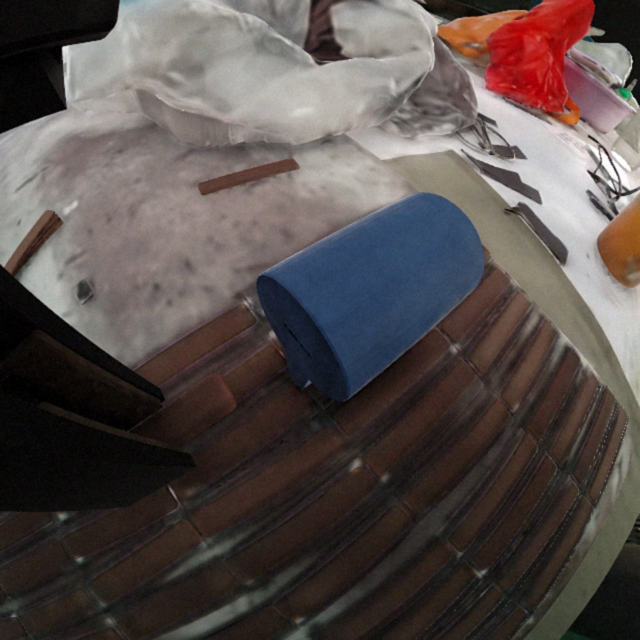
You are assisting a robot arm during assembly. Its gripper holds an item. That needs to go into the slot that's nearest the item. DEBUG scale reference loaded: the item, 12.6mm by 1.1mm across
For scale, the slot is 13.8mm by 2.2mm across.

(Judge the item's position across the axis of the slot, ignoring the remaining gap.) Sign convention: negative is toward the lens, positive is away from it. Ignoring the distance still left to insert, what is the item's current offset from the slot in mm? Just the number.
-2

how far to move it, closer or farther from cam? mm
farther, 2 mm

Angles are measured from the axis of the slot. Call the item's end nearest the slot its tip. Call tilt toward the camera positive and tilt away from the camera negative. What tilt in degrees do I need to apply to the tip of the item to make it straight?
-9°
